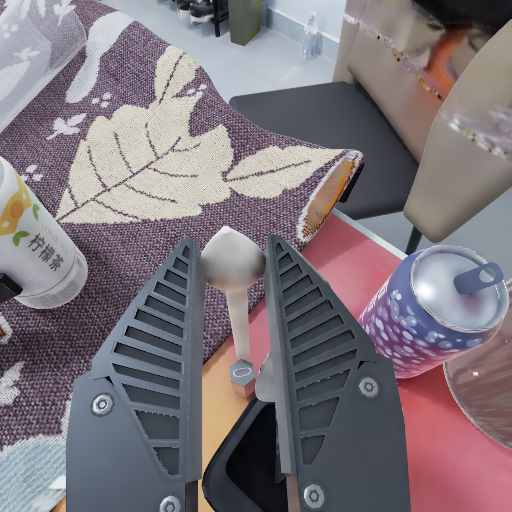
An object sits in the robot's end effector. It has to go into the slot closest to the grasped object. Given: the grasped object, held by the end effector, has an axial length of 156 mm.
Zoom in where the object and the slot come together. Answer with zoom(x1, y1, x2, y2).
zoom(190, 310, 290, 410)
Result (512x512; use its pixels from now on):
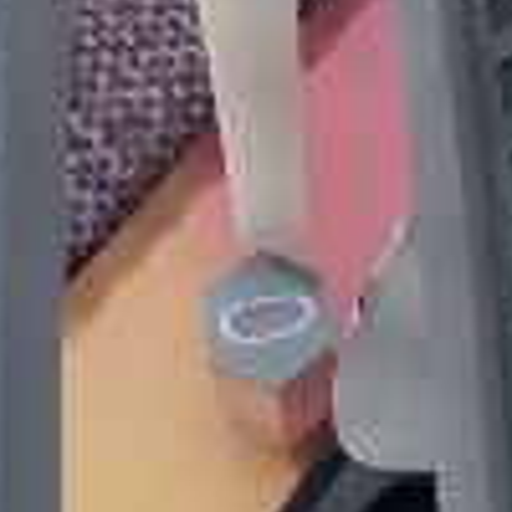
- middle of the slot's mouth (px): (267, 318)
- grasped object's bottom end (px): (273, 237)
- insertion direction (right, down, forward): [-0.01, 0.48, 0.87]
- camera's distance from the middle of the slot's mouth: 24.7 cm
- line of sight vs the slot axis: 11°
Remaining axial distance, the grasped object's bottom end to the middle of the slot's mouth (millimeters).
Can't tell exactly from nearly end-on: roughly 0 to 7 mm. A side view would settle it.
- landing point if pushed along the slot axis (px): (274, 244)
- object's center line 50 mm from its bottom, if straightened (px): (262, 126)
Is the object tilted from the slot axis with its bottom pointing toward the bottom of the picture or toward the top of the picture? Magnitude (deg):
0°
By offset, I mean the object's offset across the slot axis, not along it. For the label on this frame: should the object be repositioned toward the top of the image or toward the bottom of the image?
Bottom
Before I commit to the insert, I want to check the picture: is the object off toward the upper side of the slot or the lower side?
It's off toward the upper side in the picture.
